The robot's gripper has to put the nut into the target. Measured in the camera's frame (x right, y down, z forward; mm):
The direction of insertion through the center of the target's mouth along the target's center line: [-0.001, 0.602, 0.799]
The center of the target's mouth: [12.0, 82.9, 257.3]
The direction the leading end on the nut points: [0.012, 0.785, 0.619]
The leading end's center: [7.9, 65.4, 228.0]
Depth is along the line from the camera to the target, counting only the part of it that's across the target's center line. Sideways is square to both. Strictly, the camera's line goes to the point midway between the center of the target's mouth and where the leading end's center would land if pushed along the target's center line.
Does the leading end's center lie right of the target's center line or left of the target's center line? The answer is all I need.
left
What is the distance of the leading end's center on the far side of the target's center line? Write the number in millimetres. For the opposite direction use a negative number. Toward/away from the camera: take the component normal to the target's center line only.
-4
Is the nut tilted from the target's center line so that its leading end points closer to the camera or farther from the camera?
closer
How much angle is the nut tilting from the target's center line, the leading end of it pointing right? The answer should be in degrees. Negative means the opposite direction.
2.4
